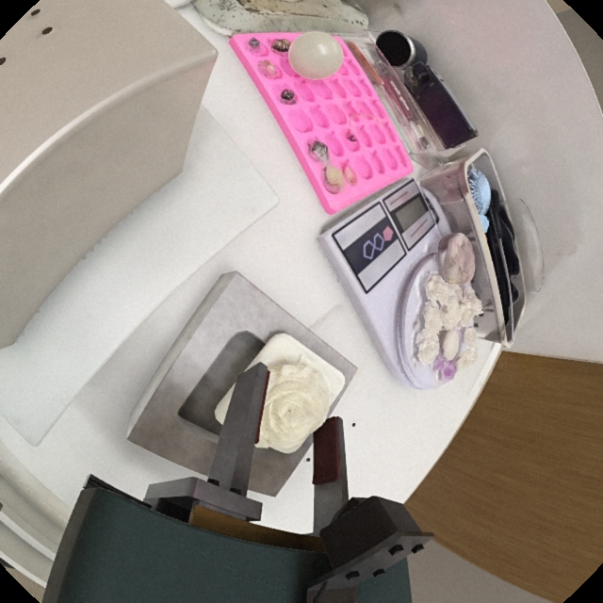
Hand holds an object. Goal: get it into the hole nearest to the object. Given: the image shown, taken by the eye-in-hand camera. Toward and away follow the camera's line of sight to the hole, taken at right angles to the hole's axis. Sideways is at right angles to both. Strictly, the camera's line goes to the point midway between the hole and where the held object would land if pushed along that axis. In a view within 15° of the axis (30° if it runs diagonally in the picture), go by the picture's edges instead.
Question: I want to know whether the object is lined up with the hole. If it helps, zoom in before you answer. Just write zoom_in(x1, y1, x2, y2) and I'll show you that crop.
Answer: zoom_in(110, 250, 430, 570)
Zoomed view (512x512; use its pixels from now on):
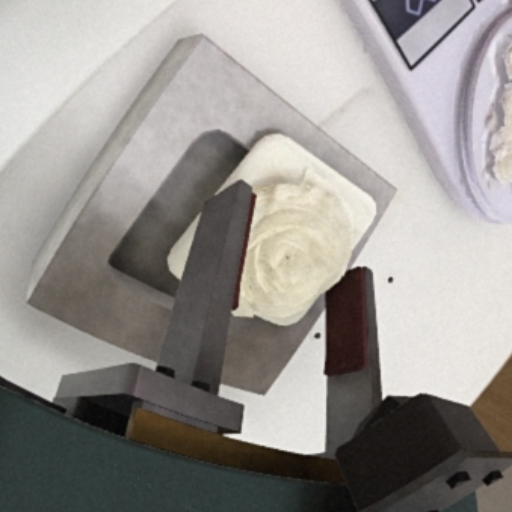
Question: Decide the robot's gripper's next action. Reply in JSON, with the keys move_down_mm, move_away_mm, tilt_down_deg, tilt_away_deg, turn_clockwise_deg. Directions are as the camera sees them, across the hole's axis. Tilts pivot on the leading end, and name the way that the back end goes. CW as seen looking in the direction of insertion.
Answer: {"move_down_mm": 14.4, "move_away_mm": -12.9, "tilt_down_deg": -5, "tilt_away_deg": 1, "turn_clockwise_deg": -1}
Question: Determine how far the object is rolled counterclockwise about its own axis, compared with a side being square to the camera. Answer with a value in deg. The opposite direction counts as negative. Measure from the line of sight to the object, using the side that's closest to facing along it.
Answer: +13.1
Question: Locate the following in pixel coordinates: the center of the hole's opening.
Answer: [224, 240]
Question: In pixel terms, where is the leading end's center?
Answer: [277, 234]
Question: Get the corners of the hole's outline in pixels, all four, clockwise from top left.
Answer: [204, 112], [334, 204], [245, 340], [98, 274]
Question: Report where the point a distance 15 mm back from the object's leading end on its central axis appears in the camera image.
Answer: [294, 251]
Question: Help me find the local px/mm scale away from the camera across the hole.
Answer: 2.5
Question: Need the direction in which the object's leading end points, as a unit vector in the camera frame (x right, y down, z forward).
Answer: [-0.43, -0.09, 0.90]
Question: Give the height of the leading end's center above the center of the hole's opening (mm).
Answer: 3.7
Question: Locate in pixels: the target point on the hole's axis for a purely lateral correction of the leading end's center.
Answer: [228, 244]
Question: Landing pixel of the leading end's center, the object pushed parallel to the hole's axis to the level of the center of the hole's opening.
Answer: [273, 231]
